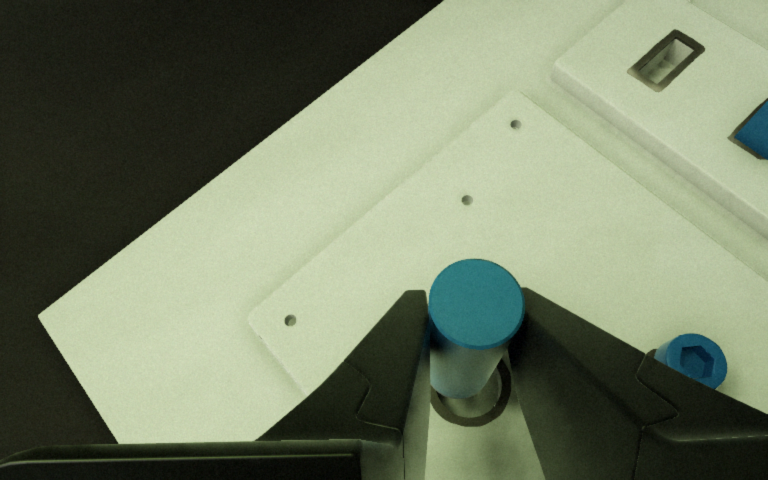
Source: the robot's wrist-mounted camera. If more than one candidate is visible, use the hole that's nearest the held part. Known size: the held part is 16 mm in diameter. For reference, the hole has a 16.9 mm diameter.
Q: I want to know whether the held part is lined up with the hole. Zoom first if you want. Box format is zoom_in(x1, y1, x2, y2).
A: zoom_in(360, 270, 550, 460)
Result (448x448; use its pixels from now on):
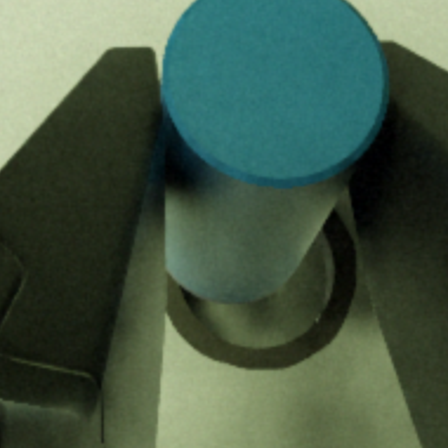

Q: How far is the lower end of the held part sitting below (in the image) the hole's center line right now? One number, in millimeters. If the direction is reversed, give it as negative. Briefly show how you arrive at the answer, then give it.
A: Leading end at (228, 227), hole at (255, 265)
Gap along the axis ≈ 7.1 mm
Pushed straight in, it lands at (225, 237)
Its miss has a component of 28.6 px toward the top of the picture
Scale that way ≈ 9.3 px/mm
Offset = 28.6 / 9.3 = 3.1 mm
Final answer: -3.1

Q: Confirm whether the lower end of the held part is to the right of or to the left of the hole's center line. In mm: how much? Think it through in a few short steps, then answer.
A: Leading end at (228, 227), hole at (255, 265)
Gap along the axis ≈ 7.1 mm
Pushed straight in, it lands at (225, 237)
Its miss has a component of 27.7 px to the left
Scale that way ≈ 9.17 px/mm
Offset = 27.7 / 9.17 = 3.0 mm
Final answer: 3.0 mm left

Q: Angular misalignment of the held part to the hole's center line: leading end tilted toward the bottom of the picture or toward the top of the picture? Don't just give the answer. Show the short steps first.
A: Leading end at (228, 227)
30 mm back along its center line: (252, 148)
If it were straight, that would be at (243, 169)
The difference has a component of 20.9 px toward the top of the picture
At about 11.85 px/mm, that's 20.9 / 11.85 = 1.8 mm
Its top leans asin(1.8 / 30) = 3° that way, so its leading end points toward the bottom of the picture
Final answer: down

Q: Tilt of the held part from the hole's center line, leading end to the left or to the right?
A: left

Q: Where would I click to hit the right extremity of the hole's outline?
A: (334, 265)

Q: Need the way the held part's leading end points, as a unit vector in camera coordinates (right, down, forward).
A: [0.05, 0.43, 0.90]
